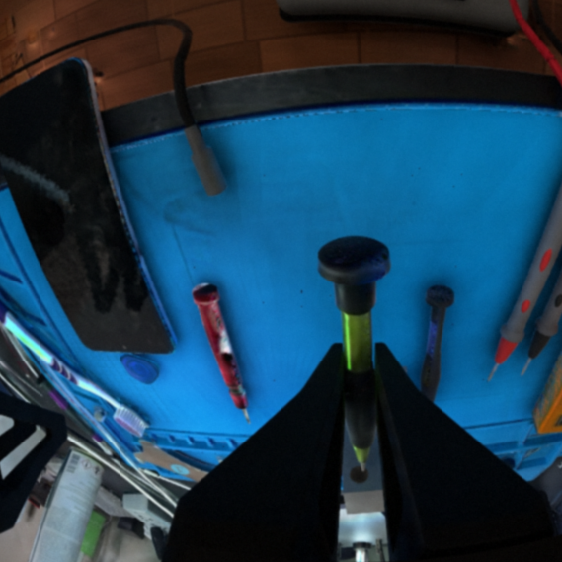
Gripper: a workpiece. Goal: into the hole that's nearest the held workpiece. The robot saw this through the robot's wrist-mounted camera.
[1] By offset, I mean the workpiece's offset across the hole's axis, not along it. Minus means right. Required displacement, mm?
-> 2 mm
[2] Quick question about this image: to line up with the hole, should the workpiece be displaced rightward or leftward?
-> It should be displaced leftward.
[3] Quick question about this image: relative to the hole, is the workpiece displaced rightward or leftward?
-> It's displaced rightward.
